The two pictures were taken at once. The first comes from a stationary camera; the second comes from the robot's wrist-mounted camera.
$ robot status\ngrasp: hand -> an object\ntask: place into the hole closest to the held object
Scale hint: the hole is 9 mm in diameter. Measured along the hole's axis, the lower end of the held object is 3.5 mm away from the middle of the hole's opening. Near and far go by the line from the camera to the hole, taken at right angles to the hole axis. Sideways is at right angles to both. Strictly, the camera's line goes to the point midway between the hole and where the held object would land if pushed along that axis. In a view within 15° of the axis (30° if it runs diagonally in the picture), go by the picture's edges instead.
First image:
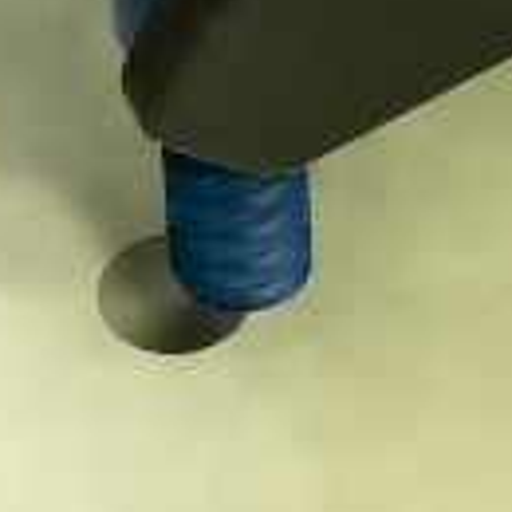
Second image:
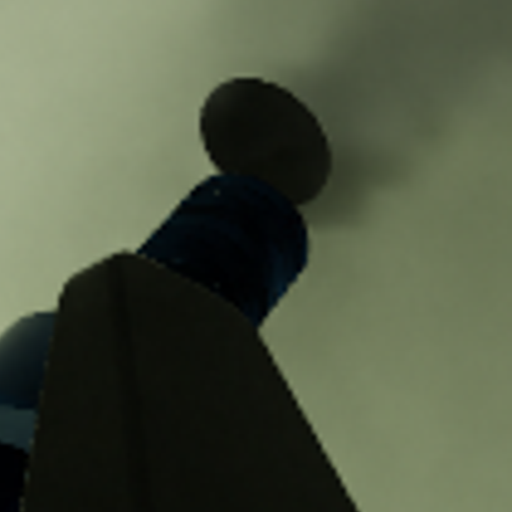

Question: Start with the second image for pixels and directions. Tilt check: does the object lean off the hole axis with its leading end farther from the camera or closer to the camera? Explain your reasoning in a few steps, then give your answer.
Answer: Leading end at (248, 227)
20 mm back along its center line: (97, 410)
If it were straight, that would be at (78, 420)
The difference has a component of 19.3 px closer to the camera
At about 11.72 px/mm, that's 19.3 / 11.72 = 1.6 mm
Its tail end leans asin(1.6 / 20) = 5° that way, so its leading end points farther from the camera
=> farther

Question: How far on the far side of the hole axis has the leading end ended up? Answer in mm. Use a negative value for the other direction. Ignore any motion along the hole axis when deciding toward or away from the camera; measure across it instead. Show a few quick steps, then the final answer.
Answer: The second image: leading end at (248, 227), hole at (263, 143)
The first image: leading end at (240, 264), hole at (173, 292)
Let g be the gap along the axis, d the offset away from the second image's camera, and s the offset to the right in the second image
s ≈ 2.8 mm
In the second image it looks 4.5 mm out along the axis: 0.67 g + 0.74 d - 0.01 s = 4.5
In the first image it looks 1.5 mm out along the axis: 0.63 g - 0.65 d + 0.44 s = 1.5
Solving: g = 3.5 mm, d = 3.0 mm
=> 3.0

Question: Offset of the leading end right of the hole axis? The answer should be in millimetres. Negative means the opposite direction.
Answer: 2.8

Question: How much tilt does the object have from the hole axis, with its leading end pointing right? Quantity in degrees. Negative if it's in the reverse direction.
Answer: -1
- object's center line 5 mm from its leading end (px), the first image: (237, 204)
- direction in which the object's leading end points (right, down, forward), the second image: [0.51, -0.32, 0.80]
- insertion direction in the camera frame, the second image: [0.56, -0.37, 0.75]
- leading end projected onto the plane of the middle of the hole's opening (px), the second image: (273, 199)
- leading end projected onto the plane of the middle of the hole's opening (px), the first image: (241, 301)
